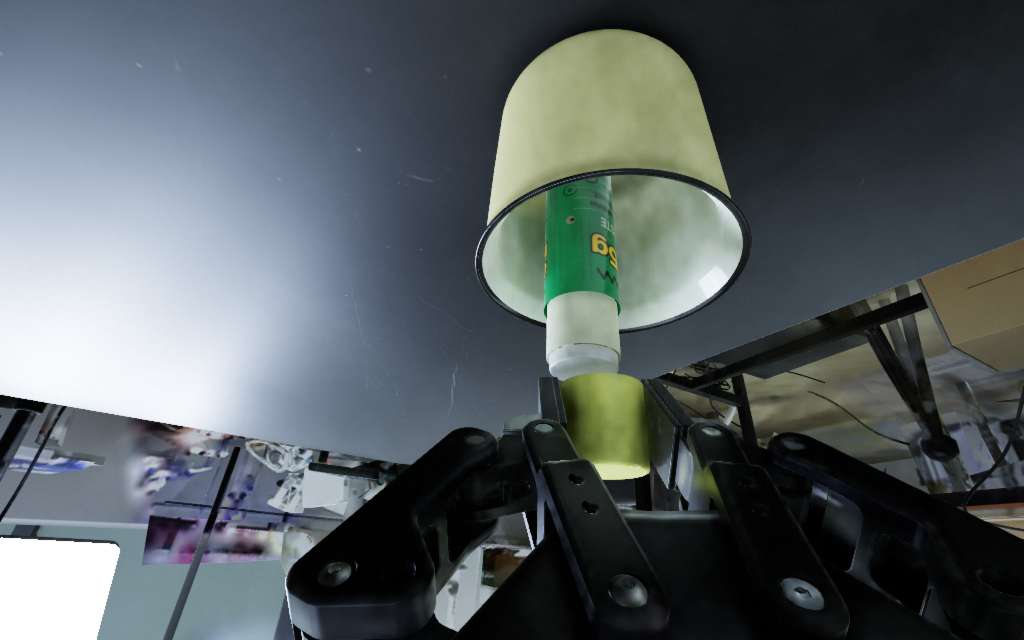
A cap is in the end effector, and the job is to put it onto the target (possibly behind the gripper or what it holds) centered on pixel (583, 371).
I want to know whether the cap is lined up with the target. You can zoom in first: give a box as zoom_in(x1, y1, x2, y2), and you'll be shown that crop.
zoom_in(510, 350, 670, 510)
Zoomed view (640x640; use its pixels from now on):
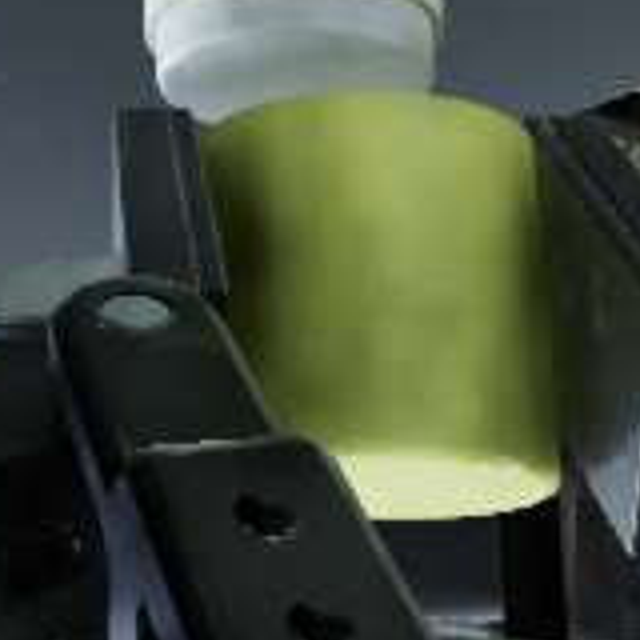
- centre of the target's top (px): [294, 87]
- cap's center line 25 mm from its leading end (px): [373, 432]
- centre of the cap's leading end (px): [360, 151]
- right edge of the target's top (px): [435, 86]

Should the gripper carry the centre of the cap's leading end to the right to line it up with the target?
no
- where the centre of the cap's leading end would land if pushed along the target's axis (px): [358, 108]
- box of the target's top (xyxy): [158, 31, 434, 138]
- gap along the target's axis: 4.2 mm

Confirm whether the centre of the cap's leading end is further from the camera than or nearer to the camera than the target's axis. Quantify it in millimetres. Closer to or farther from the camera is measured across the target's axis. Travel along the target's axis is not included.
further, 5.1 mm
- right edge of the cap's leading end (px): [531, 149]
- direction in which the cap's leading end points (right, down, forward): [0.05, -0.88, 0.47]

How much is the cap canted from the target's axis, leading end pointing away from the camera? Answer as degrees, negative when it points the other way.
-1
